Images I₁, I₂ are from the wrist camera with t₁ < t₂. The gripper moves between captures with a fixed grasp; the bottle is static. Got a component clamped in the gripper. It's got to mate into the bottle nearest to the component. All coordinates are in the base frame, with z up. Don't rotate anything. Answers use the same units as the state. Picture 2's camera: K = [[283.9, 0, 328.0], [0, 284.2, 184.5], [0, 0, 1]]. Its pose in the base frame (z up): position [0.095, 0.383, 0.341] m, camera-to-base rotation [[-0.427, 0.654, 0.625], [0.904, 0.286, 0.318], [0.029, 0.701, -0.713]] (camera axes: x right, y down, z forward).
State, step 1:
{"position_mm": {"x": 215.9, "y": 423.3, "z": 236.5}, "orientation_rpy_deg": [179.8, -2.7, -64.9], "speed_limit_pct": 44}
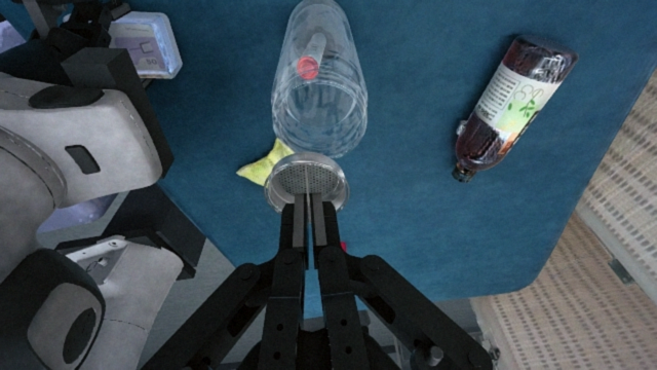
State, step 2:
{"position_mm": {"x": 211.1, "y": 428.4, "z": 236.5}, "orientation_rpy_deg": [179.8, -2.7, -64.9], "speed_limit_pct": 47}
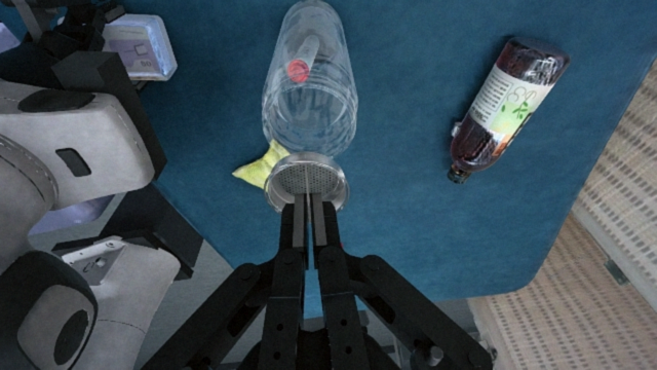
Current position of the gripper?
{"x": 211.1, "y": 428.4, "z": 236.5}
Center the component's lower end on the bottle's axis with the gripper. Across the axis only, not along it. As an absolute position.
{"x": 190.1, "y": 420.4, "z": 236.5}
